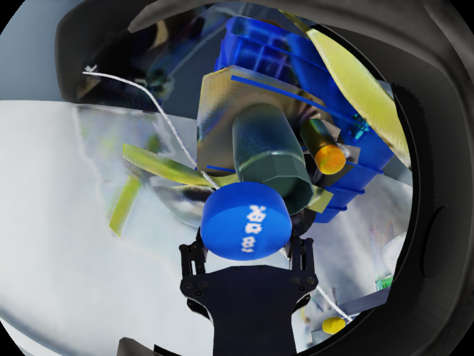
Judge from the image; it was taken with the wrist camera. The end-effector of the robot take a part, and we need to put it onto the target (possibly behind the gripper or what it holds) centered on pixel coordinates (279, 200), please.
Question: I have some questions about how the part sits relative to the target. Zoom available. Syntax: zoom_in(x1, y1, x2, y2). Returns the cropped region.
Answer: zoom_in(140, 110, 350, 320)
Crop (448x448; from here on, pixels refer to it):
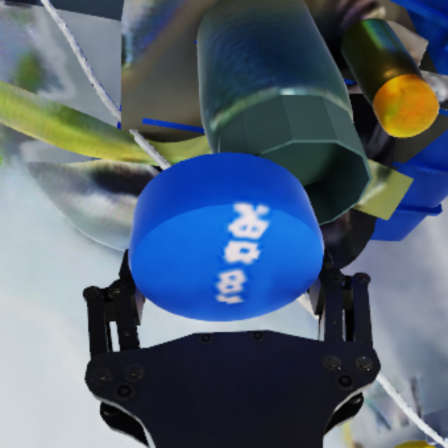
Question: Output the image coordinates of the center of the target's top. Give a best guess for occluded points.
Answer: [297, 193]
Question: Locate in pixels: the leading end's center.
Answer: [222, 223]
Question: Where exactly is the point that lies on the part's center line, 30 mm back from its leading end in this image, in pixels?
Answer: [227, 281]
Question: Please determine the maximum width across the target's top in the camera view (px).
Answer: 153 px
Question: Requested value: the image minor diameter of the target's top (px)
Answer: 89 px
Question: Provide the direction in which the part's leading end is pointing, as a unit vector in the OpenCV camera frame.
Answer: [-0.03, -0.56, 0.83]
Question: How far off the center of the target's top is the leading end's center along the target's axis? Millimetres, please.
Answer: 9 mm
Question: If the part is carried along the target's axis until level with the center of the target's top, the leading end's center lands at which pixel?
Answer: [221, 205]
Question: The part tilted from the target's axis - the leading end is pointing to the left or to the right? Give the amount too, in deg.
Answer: left, 1 degree
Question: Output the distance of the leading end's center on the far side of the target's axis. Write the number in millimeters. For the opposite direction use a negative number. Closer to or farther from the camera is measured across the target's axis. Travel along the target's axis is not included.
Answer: 0
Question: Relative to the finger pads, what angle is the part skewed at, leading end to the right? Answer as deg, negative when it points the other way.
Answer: -1
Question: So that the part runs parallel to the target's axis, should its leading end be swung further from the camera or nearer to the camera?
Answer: nearer
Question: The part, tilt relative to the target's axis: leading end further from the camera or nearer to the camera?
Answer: further
